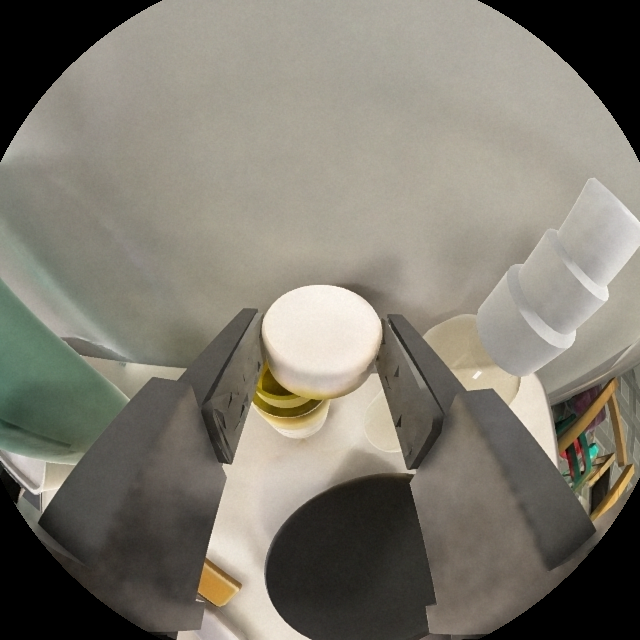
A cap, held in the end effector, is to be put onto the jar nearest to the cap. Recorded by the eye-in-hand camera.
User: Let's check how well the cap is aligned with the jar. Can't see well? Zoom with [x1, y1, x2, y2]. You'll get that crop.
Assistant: [200, 210, 440, 450]
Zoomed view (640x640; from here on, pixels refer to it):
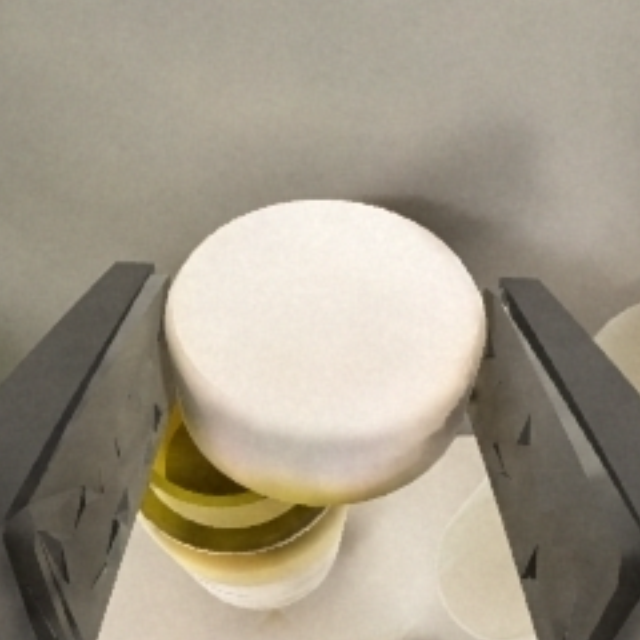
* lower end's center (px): (322, 382)
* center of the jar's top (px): (222, 403)
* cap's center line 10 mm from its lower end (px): (325, 321)
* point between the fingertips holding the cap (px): (324, 342)
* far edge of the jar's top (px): (216, 312)
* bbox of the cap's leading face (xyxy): [179, 282, 464, 512]
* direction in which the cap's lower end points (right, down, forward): [-0.03, 0.70, 0.71]
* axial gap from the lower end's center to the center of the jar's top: 7 mm
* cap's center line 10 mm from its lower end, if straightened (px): (324, 337)

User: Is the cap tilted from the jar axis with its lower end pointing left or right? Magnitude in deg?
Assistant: left, 2°

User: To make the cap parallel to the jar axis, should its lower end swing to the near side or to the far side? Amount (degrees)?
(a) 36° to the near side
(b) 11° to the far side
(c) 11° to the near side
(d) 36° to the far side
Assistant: b

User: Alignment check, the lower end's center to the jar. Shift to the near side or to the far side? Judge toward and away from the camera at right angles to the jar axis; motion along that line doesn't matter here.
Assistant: far side

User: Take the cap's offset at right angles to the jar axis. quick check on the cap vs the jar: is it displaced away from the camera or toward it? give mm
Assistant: toward the camera, 2 mm
